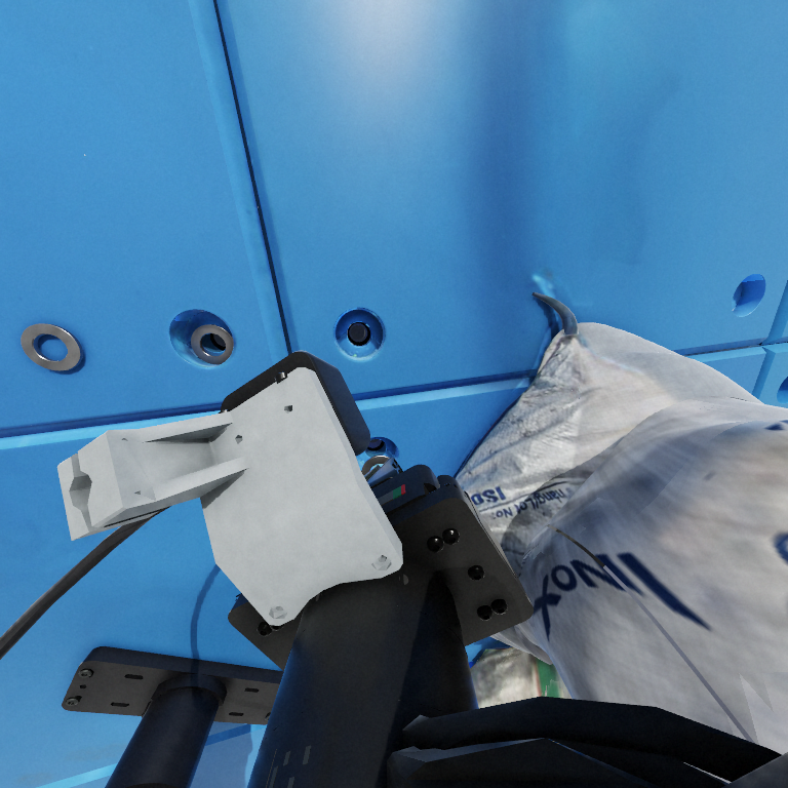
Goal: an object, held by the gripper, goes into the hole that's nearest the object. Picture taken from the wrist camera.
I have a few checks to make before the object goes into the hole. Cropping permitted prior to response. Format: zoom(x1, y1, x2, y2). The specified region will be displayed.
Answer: zoom(330, 400, 440, 510)
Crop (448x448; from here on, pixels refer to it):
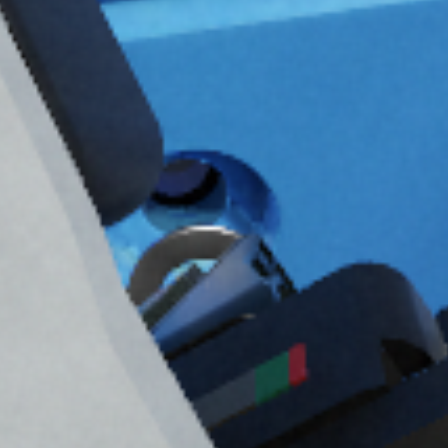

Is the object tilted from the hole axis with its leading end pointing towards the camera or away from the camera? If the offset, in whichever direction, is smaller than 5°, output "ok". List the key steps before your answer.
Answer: Leading end at [202, 296]
10 mm back along its center line: [204, 320]
If it were straight, that would be at [208, 328]
The difference has a component of 7.9 px towards the camera
At about 4.61 px/mm, that's 7.9 / 4.61 = 1.7 mm
Its rear end leans asin(1.7 / 10) = 10° that way, so its leading end points away from the camera
Final answer: away

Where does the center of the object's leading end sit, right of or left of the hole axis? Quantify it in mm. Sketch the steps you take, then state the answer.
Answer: Leading end at [202, 296], hole at [191, 231]
Gap along the axis ≈ 27.3 mm
Pushed straight in, it lands at [189, 225]
Its miss has a component of 1.0 px left
Scale that way ≈ 4.51 px/mm
Offset = 1.0 / 4.51 = 0.2 mm
Final answer: left, 0.2 mm

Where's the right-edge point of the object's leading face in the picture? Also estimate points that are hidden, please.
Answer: [277, 281]

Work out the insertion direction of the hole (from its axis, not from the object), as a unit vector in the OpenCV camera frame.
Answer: [-0.17, -0.26, 0.95]

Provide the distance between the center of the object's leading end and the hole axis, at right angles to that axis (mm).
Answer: 1.7 mm
